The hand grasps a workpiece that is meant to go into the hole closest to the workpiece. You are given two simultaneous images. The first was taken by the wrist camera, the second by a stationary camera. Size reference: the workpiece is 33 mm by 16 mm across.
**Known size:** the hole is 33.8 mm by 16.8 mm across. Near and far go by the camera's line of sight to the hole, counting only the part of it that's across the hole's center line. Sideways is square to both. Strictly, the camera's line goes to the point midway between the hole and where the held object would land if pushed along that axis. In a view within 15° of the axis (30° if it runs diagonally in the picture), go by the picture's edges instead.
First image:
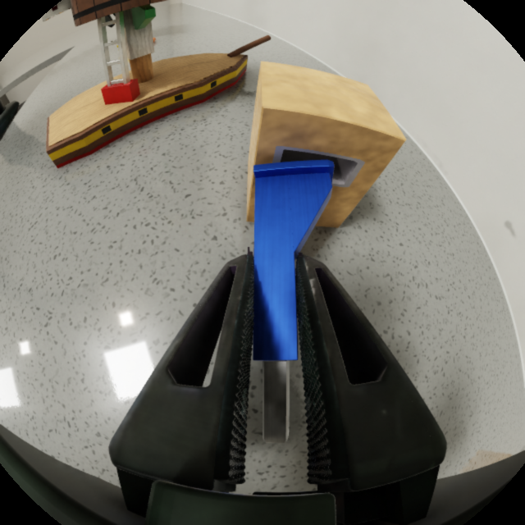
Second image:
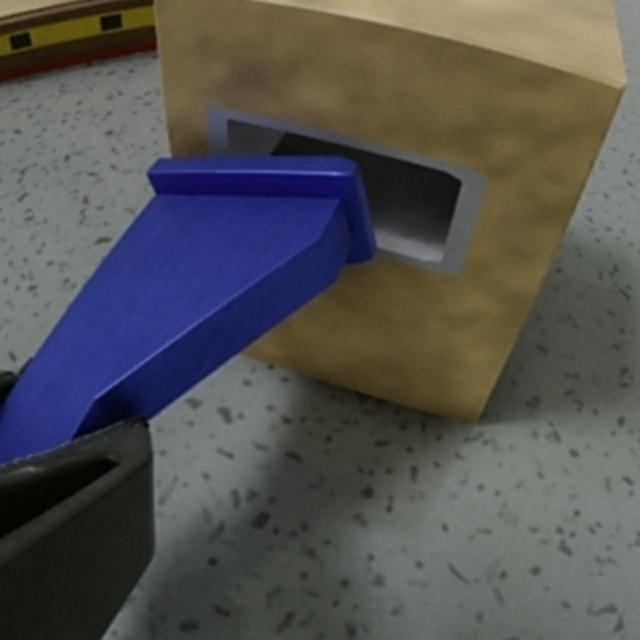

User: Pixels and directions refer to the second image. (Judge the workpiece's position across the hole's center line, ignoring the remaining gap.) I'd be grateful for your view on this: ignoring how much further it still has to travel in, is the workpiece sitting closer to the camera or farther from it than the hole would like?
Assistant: farther

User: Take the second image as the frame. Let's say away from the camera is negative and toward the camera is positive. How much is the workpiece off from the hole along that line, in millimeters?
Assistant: -6.4 mm

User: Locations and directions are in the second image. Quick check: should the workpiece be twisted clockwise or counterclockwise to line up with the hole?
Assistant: clockwise

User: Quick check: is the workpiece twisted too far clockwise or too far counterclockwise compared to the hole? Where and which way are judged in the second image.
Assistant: counterclockwise

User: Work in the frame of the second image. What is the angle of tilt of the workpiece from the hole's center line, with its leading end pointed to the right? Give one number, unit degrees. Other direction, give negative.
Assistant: 0

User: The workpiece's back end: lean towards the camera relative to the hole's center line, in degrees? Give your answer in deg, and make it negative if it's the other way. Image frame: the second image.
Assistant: -1

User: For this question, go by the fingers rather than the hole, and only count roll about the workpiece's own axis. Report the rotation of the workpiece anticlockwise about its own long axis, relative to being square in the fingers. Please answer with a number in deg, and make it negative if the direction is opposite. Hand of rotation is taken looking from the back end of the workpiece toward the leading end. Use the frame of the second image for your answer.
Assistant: +7

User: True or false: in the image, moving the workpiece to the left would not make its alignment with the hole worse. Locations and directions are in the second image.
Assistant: False

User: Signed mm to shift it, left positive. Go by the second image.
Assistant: -8.2 mm

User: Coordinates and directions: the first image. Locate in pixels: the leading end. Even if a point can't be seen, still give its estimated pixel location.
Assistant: [294, 173]

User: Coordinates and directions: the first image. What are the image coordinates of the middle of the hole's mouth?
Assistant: [317, 168]

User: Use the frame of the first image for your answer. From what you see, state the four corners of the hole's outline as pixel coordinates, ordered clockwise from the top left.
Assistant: [283, 149], [358, 161], [343, 185], [276, 176]

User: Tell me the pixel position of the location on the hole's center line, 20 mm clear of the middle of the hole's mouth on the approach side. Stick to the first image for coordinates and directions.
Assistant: [324, 204]

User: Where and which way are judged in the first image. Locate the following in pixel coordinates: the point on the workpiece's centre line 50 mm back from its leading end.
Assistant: [303, 287]

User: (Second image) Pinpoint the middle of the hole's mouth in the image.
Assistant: [336, 192]

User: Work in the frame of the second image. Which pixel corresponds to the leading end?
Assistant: [264, 200]

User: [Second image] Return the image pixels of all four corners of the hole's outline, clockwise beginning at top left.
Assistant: [226, 118], [463, 176], [440, 265], [232, 208]

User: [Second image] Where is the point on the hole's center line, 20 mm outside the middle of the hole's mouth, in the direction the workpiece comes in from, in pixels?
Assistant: [282, 292]

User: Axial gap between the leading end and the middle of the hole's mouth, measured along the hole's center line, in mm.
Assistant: 2.3 mm

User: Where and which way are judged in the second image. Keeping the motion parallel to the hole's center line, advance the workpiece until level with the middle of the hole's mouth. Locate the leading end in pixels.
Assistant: [271, 190]

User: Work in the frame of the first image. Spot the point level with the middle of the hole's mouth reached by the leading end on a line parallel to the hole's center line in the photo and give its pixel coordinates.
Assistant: [293, 169]

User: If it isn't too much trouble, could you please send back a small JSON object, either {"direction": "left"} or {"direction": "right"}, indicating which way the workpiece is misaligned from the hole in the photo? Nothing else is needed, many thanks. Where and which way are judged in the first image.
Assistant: {"direction": "left"}

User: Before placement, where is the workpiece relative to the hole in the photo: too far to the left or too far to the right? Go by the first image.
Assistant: It's too far to the left.
